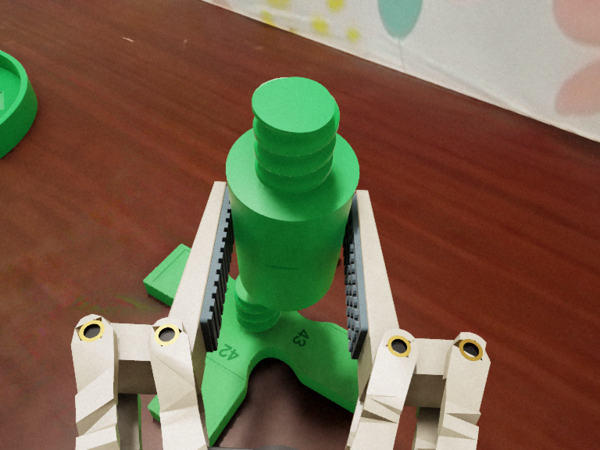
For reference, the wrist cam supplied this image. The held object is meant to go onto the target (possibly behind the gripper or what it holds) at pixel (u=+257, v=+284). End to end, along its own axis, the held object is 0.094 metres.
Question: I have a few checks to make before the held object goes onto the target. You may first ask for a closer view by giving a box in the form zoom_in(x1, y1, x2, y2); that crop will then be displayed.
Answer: zoom_in(80, 40, 390, 350)
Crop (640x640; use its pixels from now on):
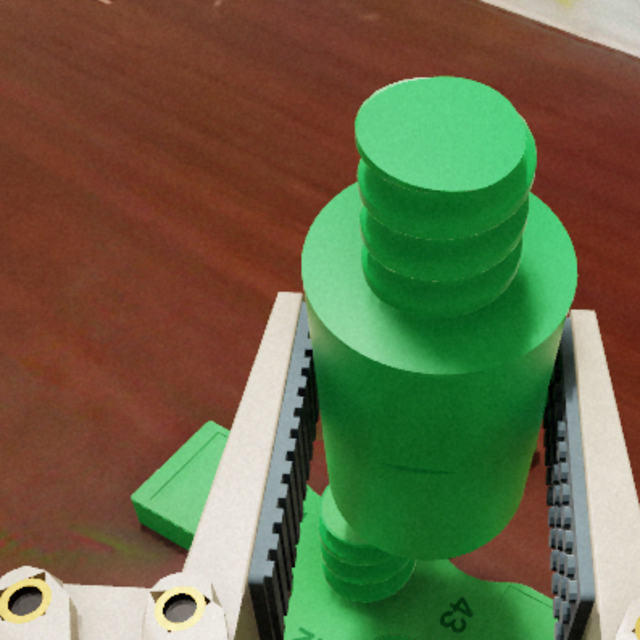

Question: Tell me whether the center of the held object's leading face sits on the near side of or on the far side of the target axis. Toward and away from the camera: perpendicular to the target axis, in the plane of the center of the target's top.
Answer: near side

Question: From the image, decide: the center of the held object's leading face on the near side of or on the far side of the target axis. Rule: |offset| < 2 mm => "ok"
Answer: near side

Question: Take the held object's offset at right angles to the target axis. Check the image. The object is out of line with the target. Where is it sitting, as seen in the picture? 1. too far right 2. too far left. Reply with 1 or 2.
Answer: 1

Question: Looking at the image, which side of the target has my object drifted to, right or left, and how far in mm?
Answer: Right, 13.8 mm

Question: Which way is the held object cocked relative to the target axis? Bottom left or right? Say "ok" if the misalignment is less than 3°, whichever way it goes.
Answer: ok

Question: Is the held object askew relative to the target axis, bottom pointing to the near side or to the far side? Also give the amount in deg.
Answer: far side, 9°

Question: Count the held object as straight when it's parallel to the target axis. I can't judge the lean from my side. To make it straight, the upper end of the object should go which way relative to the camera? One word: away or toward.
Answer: away
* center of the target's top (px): [366, 504]
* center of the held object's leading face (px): [427, 467]
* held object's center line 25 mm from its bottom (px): [431, 405]
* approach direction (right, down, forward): [-0.05, 0.68, 0.73]
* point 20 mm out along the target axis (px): [363, 450]
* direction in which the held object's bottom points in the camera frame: [-0.05, 0.55, 0.83]
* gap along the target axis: 21.1 mm
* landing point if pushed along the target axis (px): [425, 523]
